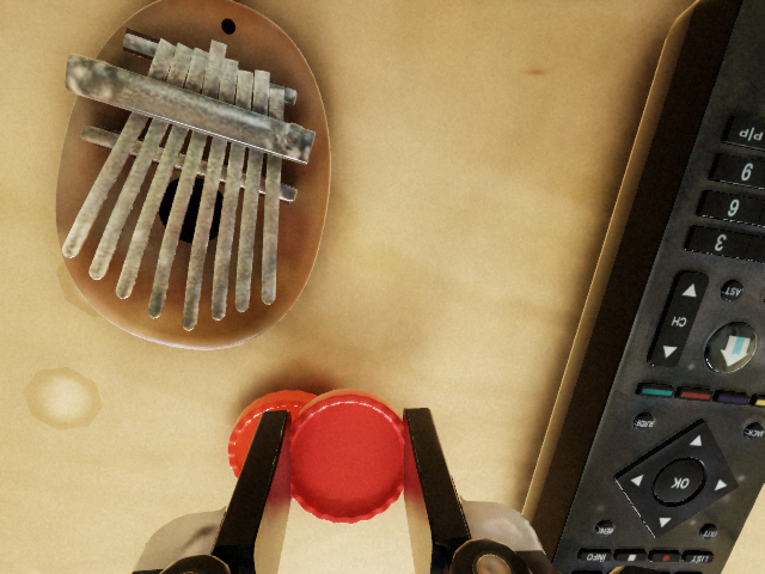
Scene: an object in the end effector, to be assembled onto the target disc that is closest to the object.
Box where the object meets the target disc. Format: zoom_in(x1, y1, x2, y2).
zoom_in(140, 144, 570, 574)
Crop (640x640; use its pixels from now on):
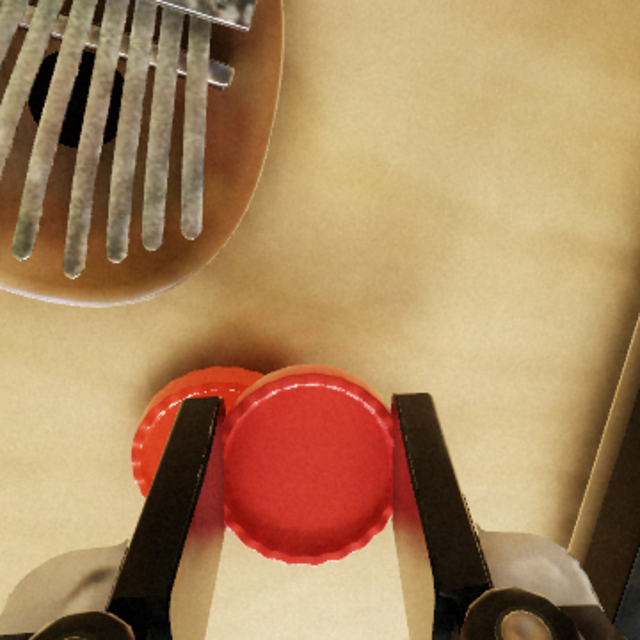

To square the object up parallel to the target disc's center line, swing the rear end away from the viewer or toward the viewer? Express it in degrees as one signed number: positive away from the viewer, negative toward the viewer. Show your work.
Leading end at (309,454)
10 mm back along its center line: (308,483)
If it were straight, that would be at (312,496)
The difference has a component of 12.3 px toward the viewer
At about 5.44 px/mm, that's 12.3 / 5.44 = 2.3 mm
Its rear end leans asin(2.3 / 10) = 13° that way, so its leading end points away from the viewer
=> 13

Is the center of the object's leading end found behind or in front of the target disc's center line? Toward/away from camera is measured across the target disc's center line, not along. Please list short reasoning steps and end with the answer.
Leading end at (309,454), target disc at (220,459)
Gap along the axis ≈ 7.4 mm
Pushed straight on, it lands at (308,428)
Its miss has a component of 32.1 px toward the viewer
Scale that way ≈ 4.71 px/mm
Offset = 32.1 / 4.71 = 6.8 mm
=> In front

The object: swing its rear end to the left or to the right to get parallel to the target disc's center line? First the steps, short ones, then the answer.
Leading end at (309,454)
10 mm back along its center line: (308,483)
If it were straight, that would be at (312,496)
The difference has a component of 4.6 px to the left
At about 6.44 px/mm, that's 4.6 / 6.44 = 0.7 mm
Its rear end leans asin(0.7 / 10) = 4° that way, so its leading end points to the right
=> Right
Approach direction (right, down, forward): [-0.12, -0.27, 0.96]
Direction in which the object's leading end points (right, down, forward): [-0.07, -0.04, 1.00]
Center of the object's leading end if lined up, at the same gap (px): (215,488)
